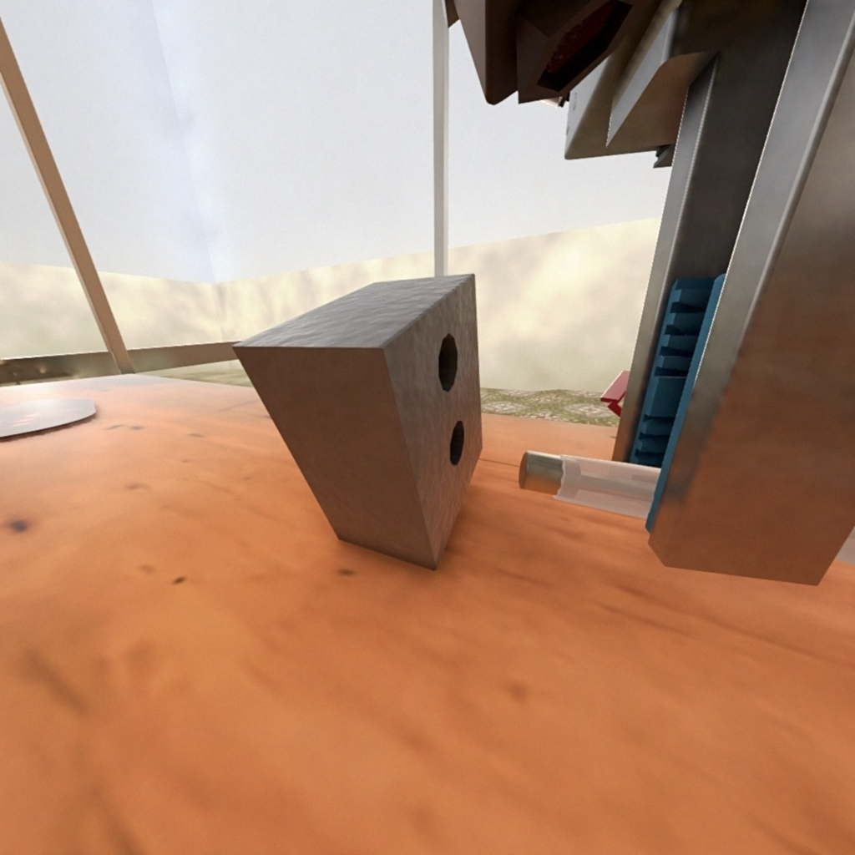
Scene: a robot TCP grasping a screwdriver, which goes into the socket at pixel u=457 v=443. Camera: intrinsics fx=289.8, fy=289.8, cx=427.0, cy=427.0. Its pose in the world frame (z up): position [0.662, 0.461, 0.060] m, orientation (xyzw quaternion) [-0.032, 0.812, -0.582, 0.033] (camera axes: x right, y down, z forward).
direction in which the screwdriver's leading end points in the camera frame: [-0.98, -0.16, 0.14]
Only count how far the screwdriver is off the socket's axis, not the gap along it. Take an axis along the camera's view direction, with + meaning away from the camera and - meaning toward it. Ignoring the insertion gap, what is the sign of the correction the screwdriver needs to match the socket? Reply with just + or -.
+
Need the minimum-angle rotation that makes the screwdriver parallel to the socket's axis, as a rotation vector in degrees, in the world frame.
[2, 7, -13]
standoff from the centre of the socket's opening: 19 mm
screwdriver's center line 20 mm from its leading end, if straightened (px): [628, 487]
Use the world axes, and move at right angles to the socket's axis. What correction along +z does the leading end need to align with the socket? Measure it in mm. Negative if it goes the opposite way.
0
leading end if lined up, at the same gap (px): [527, 453]
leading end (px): [522, 470]
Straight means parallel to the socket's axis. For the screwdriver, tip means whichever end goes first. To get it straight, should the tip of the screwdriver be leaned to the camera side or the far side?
Lean it 15° to the far side.
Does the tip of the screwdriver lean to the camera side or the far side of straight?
It leans to the camera side, by 15°.
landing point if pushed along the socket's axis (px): [444, 457]
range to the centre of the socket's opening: 8.1 cm
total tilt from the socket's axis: 15°
